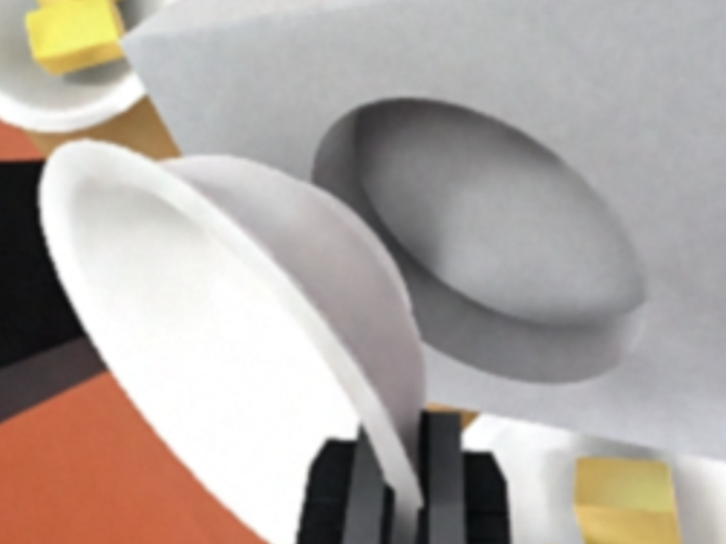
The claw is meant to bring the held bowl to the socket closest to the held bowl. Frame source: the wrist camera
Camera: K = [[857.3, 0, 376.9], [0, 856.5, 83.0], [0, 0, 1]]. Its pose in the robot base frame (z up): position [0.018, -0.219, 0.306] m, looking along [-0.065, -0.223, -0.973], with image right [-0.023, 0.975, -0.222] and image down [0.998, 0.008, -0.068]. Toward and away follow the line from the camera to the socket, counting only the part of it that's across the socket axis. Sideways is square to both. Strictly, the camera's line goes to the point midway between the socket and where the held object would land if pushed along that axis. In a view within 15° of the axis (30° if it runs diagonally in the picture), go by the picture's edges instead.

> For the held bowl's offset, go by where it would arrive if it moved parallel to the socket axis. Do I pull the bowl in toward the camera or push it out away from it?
Pull it in toward the camera, 14.0 mm.

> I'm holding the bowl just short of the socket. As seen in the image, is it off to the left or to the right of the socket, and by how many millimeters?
To the left, 19.4 mm

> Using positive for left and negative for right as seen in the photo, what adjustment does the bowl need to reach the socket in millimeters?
-19.4 mm

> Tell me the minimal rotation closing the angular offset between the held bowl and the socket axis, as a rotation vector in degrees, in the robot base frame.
[-6, 2, 6]

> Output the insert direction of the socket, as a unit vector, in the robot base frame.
[-0.58, 0.34, -0.74]

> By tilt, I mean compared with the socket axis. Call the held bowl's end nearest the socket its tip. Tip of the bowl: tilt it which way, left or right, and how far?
8.3° to the left

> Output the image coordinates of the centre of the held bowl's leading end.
[331, 265]

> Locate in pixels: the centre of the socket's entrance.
[463, 251]

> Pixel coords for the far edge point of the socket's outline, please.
[400, 325]

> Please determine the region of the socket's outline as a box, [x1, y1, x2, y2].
[312, 99, 646, 383]

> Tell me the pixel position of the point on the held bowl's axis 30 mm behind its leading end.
[220, 364]

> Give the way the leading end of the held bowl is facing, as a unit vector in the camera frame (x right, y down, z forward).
[0.63, -0.46, 0.62]

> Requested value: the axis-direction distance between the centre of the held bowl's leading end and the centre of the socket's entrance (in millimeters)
12.3 mm

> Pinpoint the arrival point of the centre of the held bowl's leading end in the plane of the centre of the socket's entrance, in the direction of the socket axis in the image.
[363, 226]
